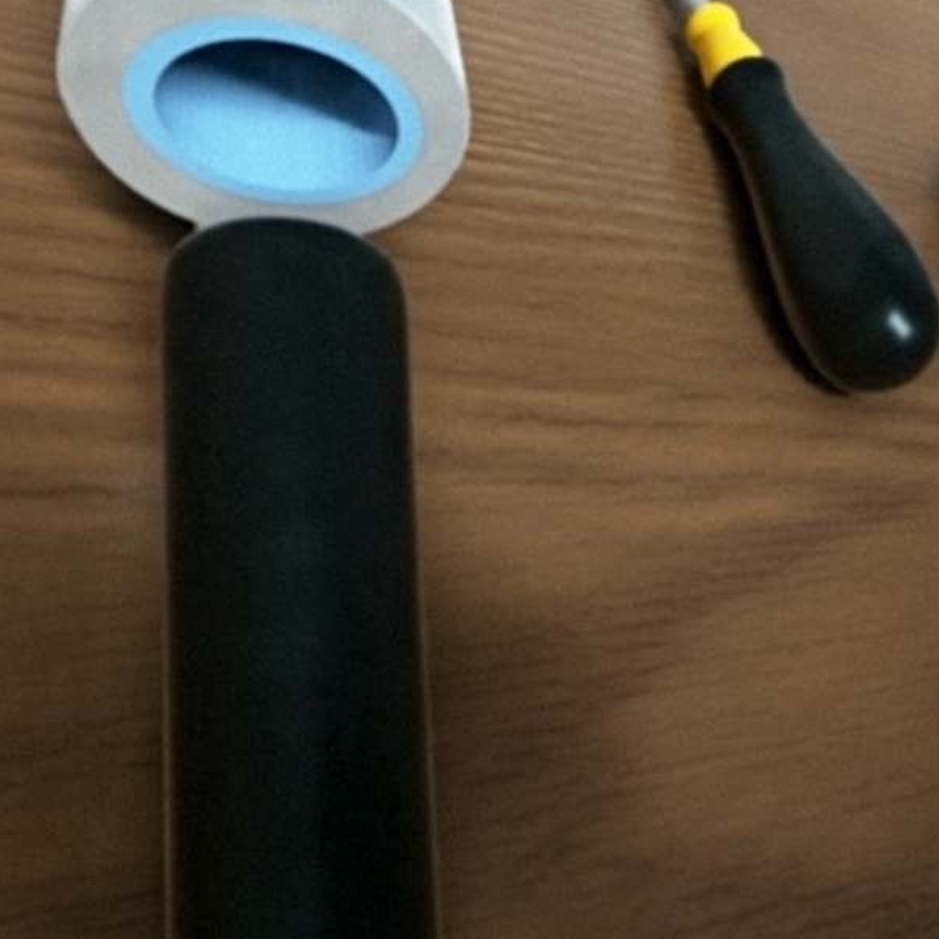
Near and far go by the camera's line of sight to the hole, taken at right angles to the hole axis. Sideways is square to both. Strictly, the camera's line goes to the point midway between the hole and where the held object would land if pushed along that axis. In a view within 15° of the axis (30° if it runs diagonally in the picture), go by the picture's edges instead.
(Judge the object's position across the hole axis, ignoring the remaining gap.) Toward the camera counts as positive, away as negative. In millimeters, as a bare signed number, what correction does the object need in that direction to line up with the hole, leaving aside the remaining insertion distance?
1
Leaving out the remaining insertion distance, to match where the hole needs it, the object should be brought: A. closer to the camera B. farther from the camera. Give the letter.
A
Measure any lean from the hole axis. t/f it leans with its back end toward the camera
false
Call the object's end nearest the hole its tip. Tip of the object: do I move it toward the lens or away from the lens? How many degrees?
Away from the lens, 5.2°
